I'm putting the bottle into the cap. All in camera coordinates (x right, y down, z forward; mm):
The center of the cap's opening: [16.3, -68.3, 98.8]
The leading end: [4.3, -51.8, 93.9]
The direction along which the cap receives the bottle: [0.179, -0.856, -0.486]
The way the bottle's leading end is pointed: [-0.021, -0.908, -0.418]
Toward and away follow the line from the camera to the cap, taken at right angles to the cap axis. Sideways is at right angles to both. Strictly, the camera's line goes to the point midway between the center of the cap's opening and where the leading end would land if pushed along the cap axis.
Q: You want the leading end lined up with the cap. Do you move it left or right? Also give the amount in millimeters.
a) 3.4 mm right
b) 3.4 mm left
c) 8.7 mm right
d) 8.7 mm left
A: c
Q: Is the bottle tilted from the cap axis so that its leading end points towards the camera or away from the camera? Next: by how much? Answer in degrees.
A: away, 4.0 degrees
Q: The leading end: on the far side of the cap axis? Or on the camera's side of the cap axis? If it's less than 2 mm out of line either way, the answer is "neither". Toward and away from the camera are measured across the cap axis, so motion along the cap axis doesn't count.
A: camera's side
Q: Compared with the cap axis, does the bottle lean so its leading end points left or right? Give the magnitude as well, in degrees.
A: left, 11.8 degrees
